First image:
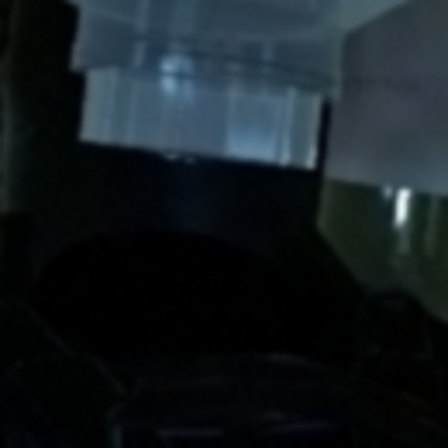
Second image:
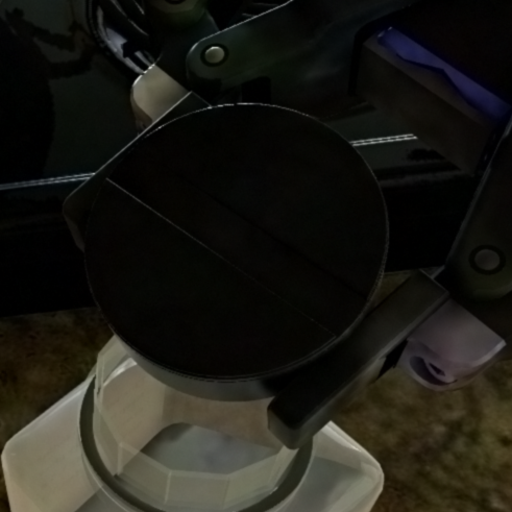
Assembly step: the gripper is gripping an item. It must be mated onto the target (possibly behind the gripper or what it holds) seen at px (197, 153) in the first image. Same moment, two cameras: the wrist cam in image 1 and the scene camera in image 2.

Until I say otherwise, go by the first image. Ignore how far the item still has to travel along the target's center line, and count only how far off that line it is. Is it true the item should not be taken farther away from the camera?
No
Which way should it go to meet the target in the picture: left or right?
Right
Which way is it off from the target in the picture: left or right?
Left
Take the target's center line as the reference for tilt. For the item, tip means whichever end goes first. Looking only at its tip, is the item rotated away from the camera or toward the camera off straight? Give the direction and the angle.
Toward the camera, 22°
